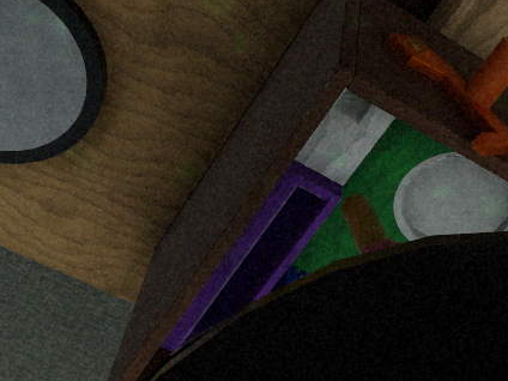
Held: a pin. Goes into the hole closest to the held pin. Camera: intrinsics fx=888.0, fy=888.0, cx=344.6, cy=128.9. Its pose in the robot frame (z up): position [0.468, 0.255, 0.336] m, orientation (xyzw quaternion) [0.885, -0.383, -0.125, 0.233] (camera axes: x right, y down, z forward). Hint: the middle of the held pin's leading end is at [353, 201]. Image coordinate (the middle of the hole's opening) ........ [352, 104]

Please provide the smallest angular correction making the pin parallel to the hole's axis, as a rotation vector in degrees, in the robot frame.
[-3, -17, 0]
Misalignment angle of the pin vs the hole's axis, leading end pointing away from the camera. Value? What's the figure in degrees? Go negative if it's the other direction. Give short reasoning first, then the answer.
Leading end at [353, 201]
20 mm back along its center line: [373, 244]
If it were straight, that would be at [349, 261]
The difference has a component of 15.6 px nearer to the camera
At about 4.07 px/mm, that's 15.6 / 4.07 = 3.8 mm
Its tail end leans asin(3.8 / 20) = 11° that way, so its leading end points further from the camera
Answer: 11
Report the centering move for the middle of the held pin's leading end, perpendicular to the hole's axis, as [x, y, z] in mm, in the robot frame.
[-5.4, -2.2, 0.0]
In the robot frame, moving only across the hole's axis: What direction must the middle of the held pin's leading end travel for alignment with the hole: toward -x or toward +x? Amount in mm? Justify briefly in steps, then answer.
Move to the right ≈ -1.7 mm, along [0.64, -0.77, 0.00]
Move further from the camera ≈ 5.6 mm, along [-0.77, -0.64, 0.00]
x: -1.7 × 0.64 + 5.6 × -0.77 = -5.4 mm
Answer: 5.4 mm -x
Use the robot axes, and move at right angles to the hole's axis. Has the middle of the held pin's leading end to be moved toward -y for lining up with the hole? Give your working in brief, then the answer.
Move to the right ≈ -1.7 mm, along [0.64, -0.77, 0.00]
Move further from the camera ≈ 5.6 mm, along [-0.77, -0.64, 0.00]
y: -1.7 × -0.77 + 5.6 × -0.64 = -2.3 mm
Answer: Yes
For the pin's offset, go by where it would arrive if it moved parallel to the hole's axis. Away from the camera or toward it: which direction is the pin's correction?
Away from the camera.
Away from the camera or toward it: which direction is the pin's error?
Toward the camera.
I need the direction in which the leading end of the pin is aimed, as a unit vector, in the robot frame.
[-0.29, 0.05, -0.96]
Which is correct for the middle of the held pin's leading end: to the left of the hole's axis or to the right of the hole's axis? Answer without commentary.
Right
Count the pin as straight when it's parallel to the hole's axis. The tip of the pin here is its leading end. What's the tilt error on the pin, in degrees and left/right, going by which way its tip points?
13° left
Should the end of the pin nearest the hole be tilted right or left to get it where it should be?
right
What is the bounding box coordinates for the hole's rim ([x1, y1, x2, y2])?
[331, 85, 373, 122]
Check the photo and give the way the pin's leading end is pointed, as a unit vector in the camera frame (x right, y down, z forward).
[-0.19, -0.34, 0.92]
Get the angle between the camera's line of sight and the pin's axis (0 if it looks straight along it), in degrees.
27
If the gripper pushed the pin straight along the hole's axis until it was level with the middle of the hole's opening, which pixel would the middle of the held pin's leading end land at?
[360, 86]
